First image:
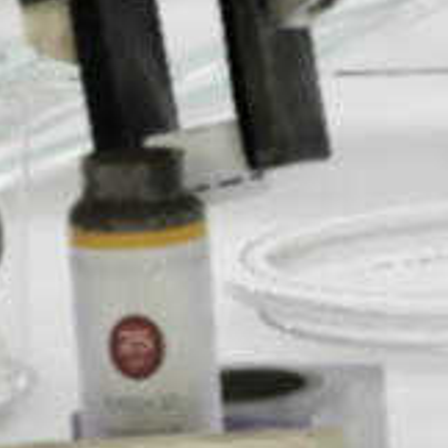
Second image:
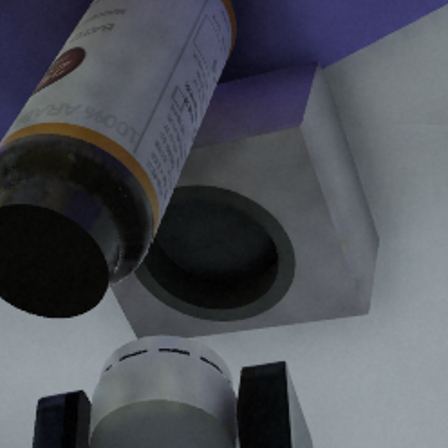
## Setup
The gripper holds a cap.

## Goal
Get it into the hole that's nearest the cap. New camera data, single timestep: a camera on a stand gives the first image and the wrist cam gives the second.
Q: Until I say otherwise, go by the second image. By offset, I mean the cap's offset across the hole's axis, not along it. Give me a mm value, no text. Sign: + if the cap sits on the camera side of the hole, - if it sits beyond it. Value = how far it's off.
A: 2.6
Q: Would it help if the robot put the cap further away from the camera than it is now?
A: Yes
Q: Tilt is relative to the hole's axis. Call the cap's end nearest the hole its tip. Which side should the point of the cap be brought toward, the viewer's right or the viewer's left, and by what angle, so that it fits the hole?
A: The viewer's right, 10.3°
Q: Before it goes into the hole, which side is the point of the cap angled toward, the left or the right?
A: It's angled toward the left.
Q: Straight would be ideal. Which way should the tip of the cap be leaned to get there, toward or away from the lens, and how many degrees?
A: Toward the lens, 3.1°
